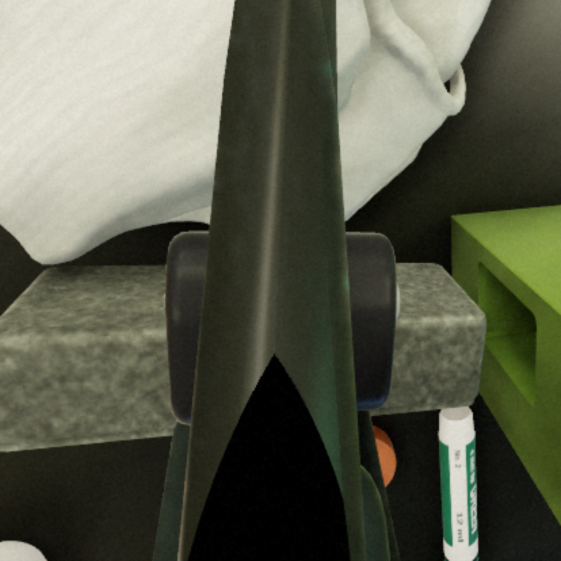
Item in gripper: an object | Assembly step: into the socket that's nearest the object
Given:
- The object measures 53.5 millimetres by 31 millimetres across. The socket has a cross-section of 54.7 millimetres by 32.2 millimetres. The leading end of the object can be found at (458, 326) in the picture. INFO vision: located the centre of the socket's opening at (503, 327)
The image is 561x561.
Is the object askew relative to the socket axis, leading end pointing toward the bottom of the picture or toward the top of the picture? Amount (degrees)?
down, 5°
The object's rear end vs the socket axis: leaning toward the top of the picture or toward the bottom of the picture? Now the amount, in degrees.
up, 5°
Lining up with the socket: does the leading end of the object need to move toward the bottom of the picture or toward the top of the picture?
down
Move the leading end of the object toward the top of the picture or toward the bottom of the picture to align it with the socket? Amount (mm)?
down, 2.4 mm
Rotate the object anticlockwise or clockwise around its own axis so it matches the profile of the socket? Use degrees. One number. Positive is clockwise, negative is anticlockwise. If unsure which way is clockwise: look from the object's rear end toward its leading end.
-1
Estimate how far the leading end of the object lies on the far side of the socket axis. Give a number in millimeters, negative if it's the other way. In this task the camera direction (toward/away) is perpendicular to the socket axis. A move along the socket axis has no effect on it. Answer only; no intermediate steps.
+2.2
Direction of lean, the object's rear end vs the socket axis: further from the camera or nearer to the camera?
nearer
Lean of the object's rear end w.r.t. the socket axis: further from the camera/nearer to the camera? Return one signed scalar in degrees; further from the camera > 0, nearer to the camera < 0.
-5
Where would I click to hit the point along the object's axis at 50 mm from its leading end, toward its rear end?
(312, 334)
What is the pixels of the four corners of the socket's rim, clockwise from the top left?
(478, 259), (536, 316), (534, 410), (478, 334)
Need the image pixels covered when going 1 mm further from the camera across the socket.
0.9
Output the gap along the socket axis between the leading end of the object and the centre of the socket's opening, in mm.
15.5 mm
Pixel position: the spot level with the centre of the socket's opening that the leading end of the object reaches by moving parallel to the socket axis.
(500, 320)
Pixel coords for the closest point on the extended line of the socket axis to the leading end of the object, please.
(461, 333)
